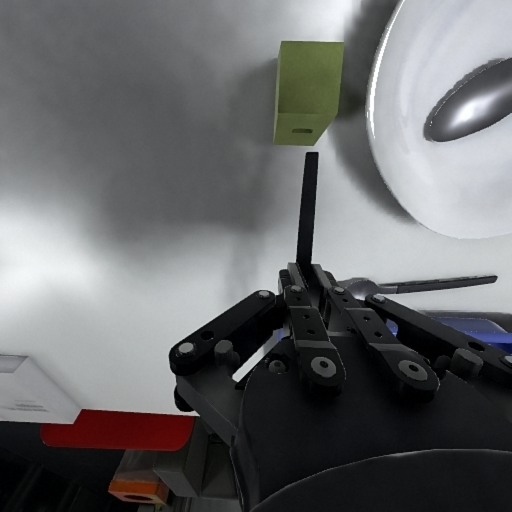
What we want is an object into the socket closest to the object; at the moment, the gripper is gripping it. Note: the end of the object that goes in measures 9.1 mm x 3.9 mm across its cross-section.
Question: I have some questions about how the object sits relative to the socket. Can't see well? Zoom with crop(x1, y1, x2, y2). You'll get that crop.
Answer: crop(270, 80, 370, 180)
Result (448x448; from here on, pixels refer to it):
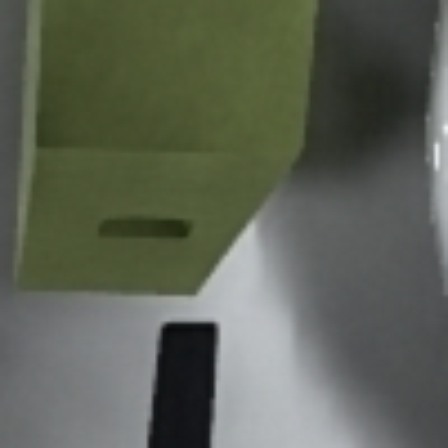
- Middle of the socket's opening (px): [146, 227]
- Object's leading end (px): [189, 321]
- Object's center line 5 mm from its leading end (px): [186, 357]
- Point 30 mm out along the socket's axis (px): [130, 446]
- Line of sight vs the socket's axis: 71.4°
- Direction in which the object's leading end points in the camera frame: [0.04, -0.98, -0.19]
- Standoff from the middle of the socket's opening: 11.8 mm
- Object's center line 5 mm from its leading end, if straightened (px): [187, 357]
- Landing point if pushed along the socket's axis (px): [196, 235]
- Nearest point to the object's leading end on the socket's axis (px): [139, 315]
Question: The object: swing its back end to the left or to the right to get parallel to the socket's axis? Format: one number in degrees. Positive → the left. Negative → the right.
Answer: -0.2
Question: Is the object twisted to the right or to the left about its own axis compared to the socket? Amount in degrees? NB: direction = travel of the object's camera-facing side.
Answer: Unclear from this view: probably between 22.0° left and 12.0° right. I'd look again from closer, or from another side.
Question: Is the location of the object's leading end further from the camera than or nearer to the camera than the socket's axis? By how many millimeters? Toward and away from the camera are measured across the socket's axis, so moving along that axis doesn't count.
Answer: 3.5 mm further
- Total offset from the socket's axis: 8.1 mm
